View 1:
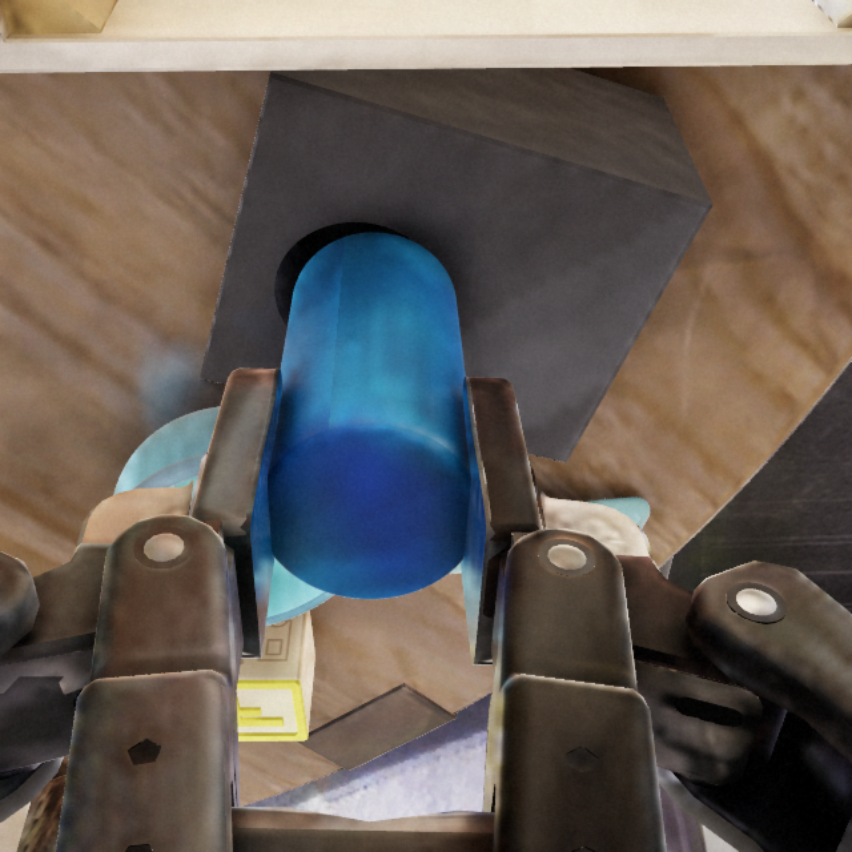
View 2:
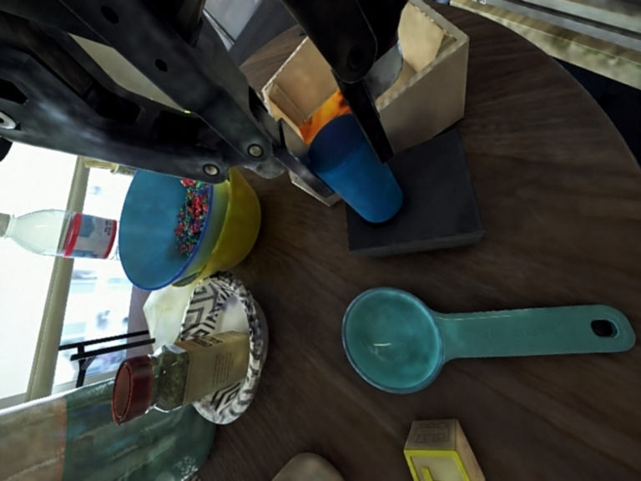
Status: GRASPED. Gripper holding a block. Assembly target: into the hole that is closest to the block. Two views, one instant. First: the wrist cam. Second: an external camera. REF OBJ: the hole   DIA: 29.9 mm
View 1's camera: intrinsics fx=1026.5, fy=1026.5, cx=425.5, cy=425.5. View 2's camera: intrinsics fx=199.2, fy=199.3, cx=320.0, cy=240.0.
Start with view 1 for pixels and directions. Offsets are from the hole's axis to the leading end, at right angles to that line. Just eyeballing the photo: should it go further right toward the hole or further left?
It should go further left.

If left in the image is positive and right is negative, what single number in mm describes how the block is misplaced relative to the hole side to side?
-3 mm

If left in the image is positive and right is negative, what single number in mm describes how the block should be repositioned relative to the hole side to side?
+3 mm

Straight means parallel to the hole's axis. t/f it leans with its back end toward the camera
true
